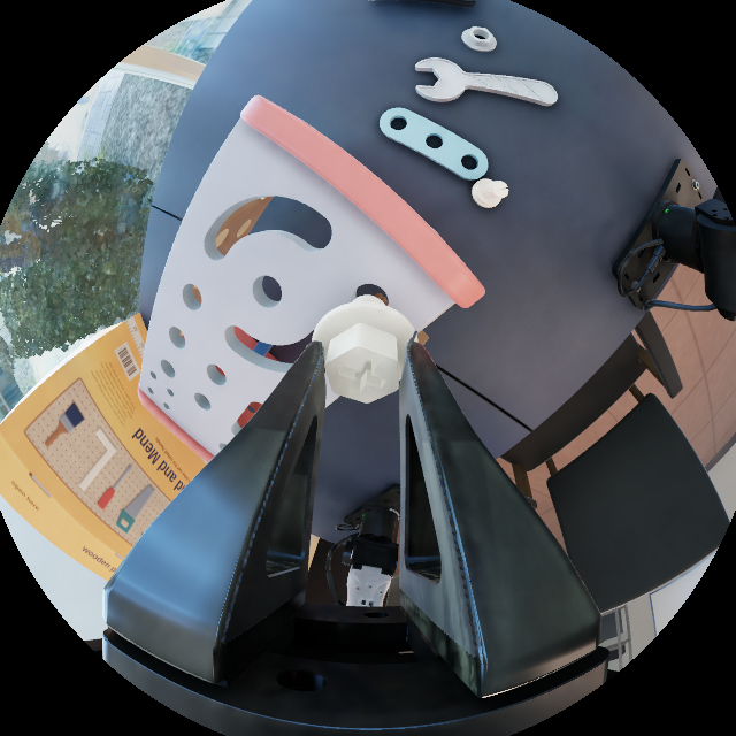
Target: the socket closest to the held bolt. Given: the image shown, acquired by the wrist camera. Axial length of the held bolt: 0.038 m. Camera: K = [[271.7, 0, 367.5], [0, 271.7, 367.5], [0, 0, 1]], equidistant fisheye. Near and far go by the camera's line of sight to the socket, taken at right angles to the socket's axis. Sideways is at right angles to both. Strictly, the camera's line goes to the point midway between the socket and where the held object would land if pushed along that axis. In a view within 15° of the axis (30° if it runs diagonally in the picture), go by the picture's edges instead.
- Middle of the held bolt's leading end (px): [366, 308]
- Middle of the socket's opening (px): [369, 302]
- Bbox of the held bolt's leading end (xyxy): [350, 293, 383, 322]
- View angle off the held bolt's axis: 30°
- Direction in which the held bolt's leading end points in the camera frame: [0.04, -0.67, 0.74]
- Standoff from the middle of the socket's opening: 6 mm
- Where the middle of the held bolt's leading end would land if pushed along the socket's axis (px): [369, 303]
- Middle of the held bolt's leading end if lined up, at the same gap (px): [366, 307]

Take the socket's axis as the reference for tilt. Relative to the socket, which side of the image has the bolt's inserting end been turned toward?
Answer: Left

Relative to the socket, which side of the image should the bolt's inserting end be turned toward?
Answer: Right

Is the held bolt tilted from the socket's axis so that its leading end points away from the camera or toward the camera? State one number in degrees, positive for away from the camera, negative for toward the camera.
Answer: -5
